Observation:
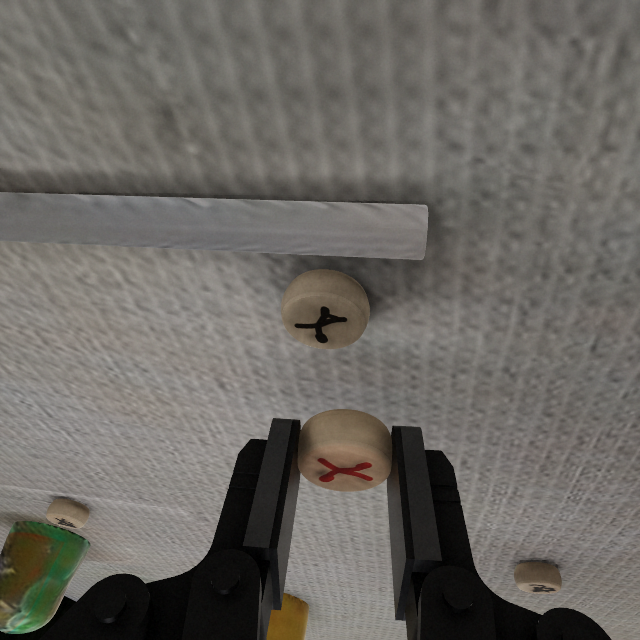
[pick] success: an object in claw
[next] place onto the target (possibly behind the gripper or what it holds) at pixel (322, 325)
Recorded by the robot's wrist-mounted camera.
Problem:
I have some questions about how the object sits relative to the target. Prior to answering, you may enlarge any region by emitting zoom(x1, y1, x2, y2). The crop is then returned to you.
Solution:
zoom(200, 220, 510, 530)
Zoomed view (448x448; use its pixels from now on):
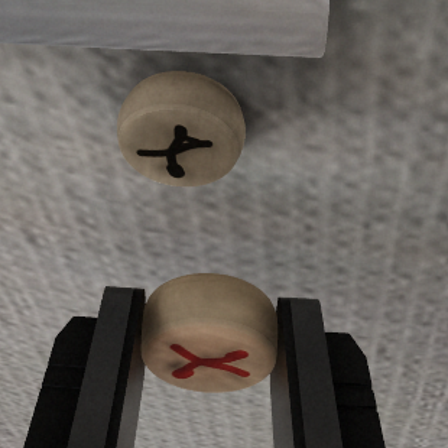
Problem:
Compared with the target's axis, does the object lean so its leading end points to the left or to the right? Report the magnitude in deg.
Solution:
3.3° left
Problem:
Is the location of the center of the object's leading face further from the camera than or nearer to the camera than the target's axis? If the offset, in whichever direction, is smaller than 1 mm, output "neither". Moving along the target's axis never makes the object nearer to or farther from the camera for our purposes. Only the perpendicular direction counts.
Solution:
Further
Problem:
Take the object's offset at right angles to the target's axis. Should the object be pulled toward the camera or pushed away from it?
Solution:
pulled
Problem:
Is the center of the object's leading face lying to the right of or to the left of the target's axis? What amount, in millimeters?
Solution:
10.4 mm right
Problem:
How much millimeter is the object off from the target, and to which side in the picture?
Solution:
10.4 mm to the right
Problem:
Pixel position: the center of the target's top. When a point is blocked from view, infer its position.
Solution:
[176, 152]
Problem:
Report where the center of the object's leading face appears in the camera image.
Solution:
[210, 307]
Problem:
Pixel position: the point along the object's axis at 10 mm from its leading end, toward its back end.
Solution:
[208, 356]
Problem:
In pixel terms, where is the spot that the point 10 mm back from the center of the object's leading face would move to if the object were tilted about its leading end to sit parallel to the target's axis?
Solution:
[204, 358]
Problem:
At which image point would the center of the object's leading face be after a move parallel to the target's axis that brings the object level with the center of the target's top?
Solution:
[222, 202]
